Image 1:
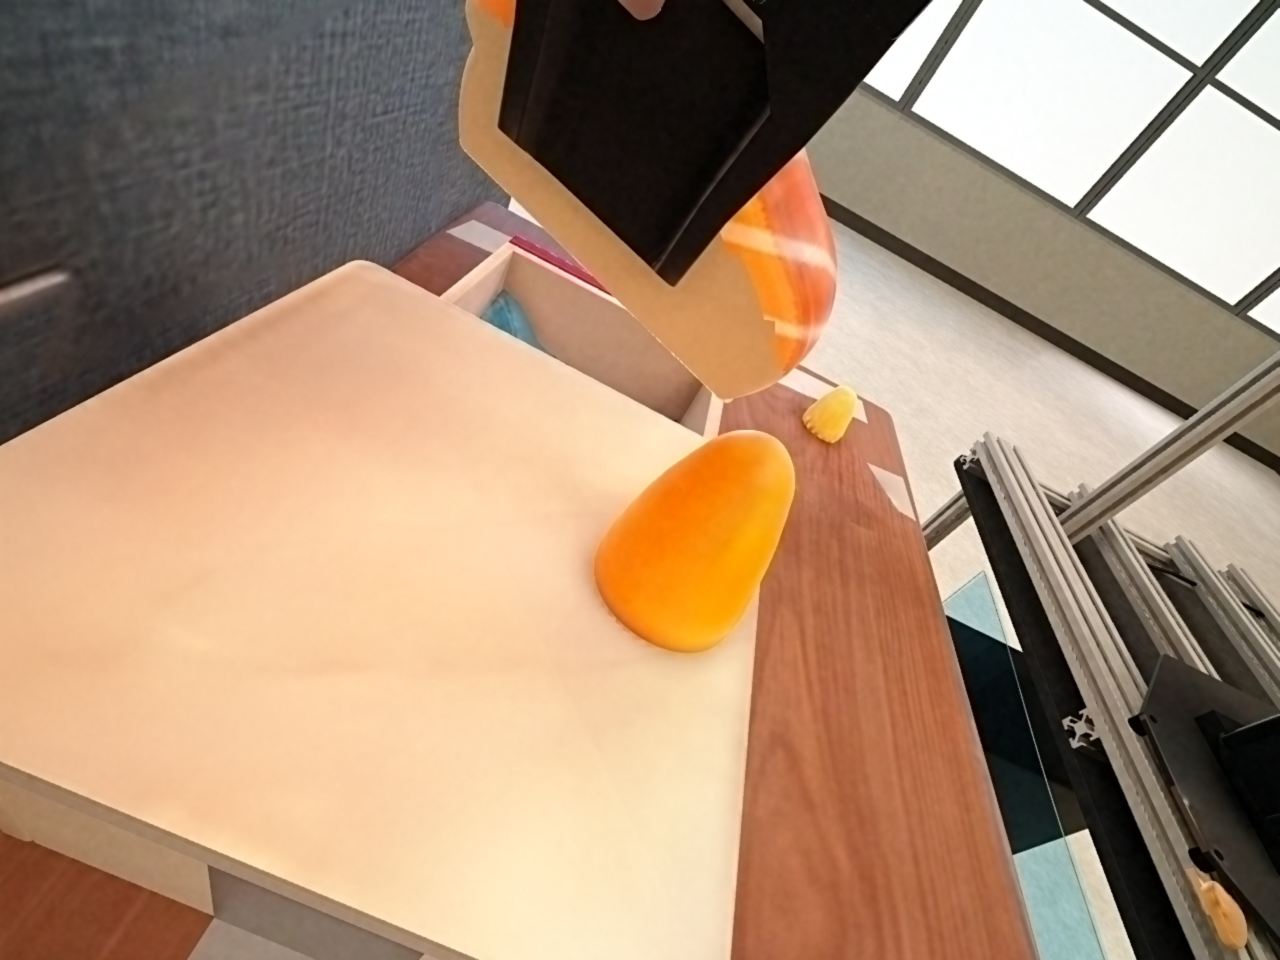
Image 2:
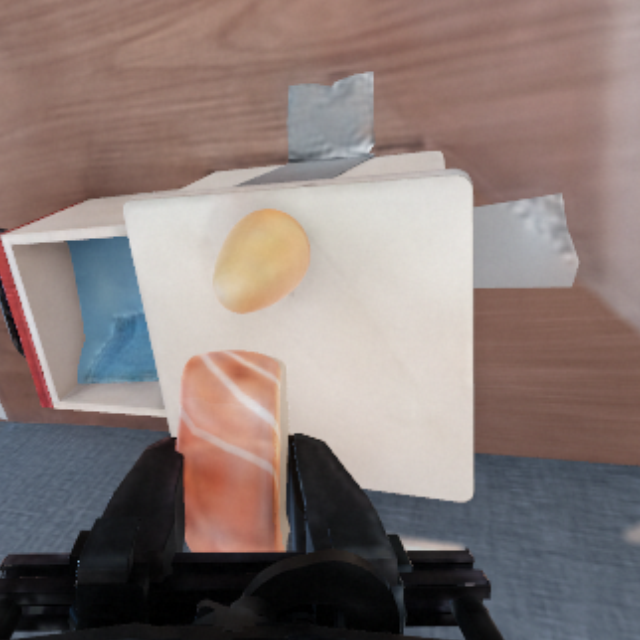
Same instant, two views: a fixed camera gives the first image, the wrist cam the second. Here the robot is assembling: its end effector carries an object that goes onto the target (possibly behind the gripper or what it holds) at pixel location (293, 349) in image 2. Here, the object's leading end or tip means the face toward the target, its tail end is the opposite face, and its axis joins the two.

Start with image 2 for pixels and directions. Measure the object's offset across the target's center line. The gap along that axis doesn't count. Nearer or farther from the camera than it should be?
nearer
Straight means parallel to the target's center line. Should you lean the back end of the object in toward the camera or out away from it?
away
